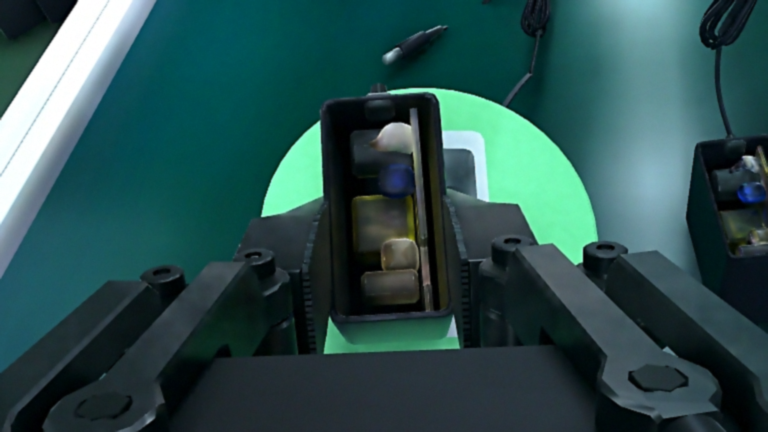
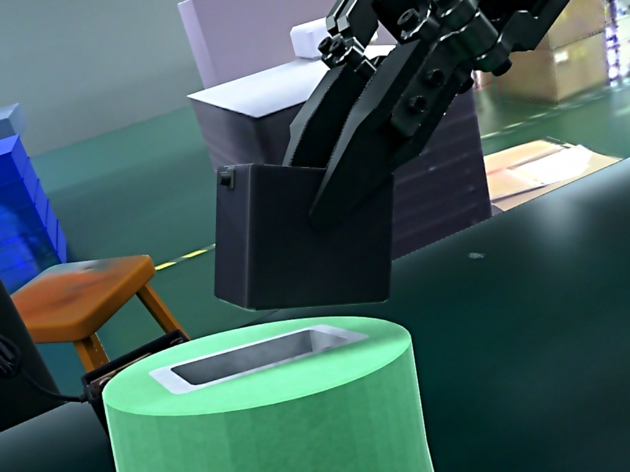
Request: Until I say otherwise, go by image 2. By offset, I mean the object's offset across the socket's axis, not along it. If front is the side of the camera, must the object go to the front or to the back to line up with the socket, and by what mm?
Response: To the back, 5.9 mm.

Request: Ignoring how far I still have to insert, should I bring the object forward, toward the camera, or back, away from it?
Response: I should bring it back.

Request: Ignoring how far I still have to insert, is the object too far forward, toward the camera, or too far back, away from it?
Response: It's too far forward.

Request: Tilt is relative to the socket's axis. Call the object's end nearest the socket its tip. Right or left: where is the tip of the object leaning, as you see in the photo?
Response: left

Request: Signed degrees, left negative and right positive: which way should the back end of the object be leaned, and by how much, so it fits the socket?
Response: -11.0°

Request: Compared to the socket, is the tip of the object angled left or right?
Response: Left.

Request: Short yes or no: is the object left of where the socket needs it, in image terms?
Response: No

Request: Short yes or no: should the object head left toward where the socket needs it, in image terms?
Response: Yes
